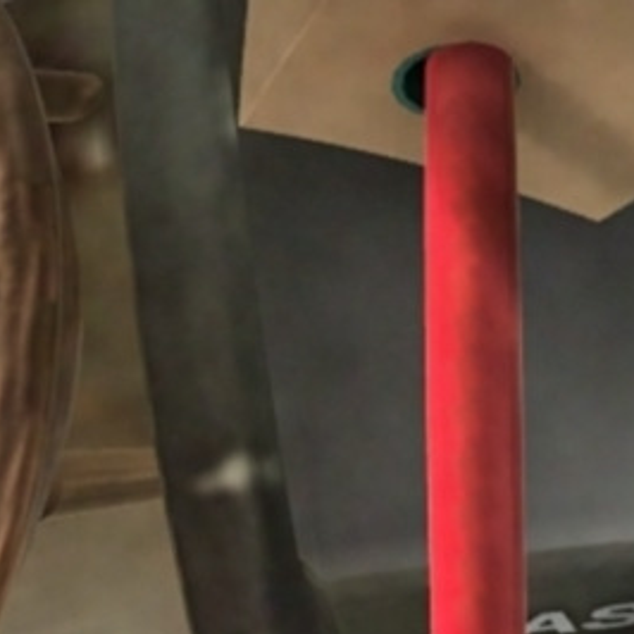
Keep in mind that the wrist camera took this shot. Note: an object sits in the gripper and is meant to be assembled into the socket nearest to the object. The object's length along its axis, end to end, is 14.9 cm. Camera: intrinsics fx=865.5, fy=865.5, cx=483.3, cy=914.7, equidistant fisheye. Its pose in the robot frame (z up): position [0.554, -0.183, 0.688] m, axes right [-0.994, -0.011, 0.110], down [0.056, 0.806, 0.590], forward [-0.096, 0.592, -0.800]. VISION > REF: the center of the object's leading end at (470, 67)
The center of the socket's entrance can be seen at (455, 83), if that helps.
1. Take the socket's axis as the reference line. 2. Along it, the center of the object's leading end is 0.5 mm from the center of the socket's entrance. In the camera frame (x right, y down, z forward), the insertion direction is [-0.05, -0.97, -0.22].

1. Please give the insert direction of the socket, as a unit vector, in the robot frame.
[0.02, -0.91, -0.41]
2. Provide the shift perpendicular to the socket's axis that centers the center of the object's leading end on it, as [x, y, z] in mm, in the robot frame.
[1.4, 1.6, -3.4]
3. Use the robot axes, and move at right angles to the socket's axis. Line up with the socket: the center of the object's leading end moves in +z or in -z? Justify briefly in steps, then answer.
Move right ≈ -1.8 mm, along [-0.99, -0.07, 0.11]
Move away from the camera ≈ 3.6 mm, along [-0.13, 0.40, -0.91]
z: -1.8 × 0.11 + 3.6 × -0.91 = -3.5 mm
Answer: -z
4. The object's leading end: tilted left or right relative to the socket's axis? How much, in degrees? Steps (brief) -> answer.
Leading end at (470, 67)
50 mm back along its center line: (477, 437)
If it were straight, that would be at (496, 433)
The difference has a component of 19.1 px left
At about 10.28 px/mm, that's 19.1 / 10.28 = 1.9 mm
Its tail end leans asin(1.9 / 50) = 2° that way, so its leading end points right
Answer: Right, 2 degrees
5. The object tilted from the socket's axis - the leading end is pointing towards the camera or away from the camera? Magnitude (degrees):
Towards, 1 degree
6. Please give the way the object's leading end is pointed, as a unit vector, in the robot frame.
[-0.01, -0.92, -0.38]
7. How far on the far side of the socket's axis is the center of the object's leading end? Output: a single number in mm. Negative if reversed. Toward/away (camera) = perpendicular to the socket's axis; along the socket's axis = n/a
-3.6
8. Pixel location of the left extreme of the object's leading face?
(425, 69)
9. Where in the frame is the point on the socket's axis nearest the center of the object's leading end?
(455, 86)
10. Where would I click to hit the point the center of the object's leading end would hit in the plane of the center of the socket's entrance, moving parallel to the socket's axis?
(470, 64)
